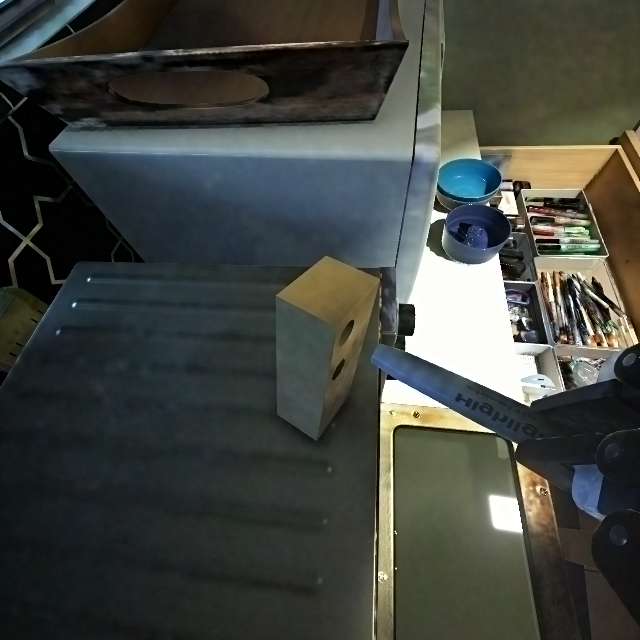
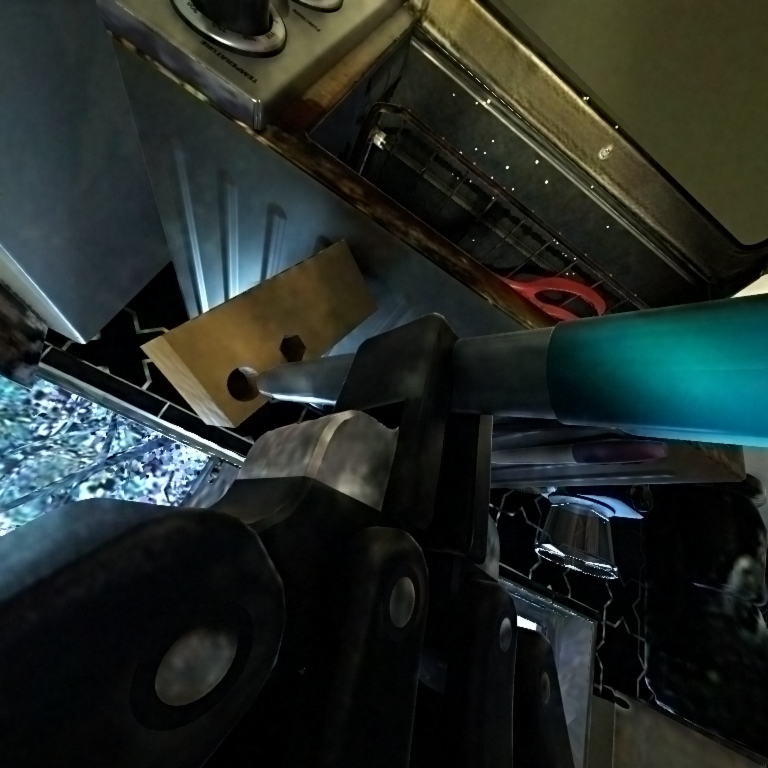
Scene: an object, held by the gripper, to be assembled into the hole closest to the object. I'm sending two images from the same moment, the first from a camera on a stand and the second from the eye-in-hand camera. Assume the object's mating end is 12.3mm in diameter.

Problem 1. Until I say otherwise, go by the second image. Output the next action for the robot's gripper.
Tilt the object's tail end 2° away from the camera, pivoting on its leading end. Shift the object 1.6 mm toward the camera. Then slide it straight in.
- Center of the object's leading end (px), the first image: [375, 352]
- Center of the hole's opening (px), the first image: [346, 333]
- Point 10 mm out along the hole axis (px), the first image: [366, 343]
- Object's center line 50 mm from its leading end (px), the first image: [494, 411]
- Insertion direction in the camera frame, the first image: [-0.83, -0.43, 0.34]
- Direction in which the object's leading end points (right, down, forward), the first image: [-0.83, -0.41, 0.37]
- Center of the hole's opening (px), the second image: [245, 384]
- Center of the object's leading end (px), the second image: [268, 382]
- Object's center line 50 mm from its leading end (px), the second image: [357, 379]
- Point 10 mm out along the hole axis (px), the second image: [256, 383]
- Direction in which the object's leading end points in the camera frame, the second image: [-0.71, 0.01, 0.70]
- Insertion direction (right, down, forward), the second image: [-0.73, 0.04, 0.68]
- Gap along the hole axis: 15.5 mm
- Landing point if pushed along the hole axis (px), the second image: [249, 384]
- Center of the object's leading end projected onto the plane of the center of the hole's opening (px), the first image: [344, 336]
